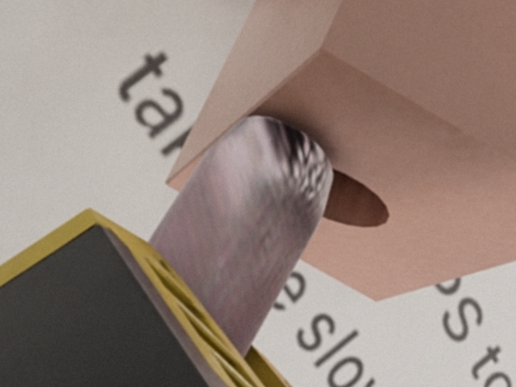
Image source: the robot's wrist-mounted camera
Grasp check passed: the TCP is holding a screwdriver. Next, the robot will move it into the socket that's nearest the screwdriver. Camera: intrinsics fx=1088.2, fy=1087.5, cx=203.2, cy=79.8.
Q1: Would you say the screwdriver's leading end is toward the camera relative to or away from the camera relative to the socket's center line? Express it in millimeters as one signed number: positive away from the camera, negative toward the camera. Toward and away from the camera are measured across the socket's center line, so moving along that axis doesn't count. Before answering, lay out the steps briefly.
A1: Leading end at [288, 144], socket at [326, 193]
Gap along the axis ≈ 0.1 mm
Pushed straight in, it lands at [288, 143]
Its miss has a component of 30.6 px toward the camera
Scale that way ≈ 2.54 px/mm
Offset = 30.6 / 2.54 = 12.0 mm
=> -12.0
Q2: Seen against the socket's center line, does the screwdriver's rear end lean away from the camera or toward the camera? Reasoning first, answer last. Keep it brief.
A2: If it were straight, the screwdriver would be seen about 67° from end-on
It's seen about 62° from end-on
Its rear end leans 67 - 62 = 5° toward the camera, so its leading end points away from the camera
=> Toward
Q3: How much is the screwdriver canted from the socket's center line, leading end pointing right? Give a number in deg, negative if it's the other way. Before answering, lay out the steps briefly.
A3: Leading end at [288, 144]
20 mm back along its center line: [222, 253]
If it were straight, that would be at [234, 263]
The difference has a component of 14.7 px left
At about 7.23 px/mm, that's 14.7 / 7.23 = 2.0 mm
Its rear end leans asin(2.0 / 20) = 6° that way, so its leading end points right
=> +6
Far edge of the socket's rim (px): [315, 214]
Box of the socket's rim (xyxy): [265, 158, 389, 227]
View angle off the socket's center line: 68°
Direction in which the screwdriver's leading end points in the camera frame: [0.49, -0.73, 0.47]
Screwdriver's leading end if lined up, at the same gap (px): [326, 194]
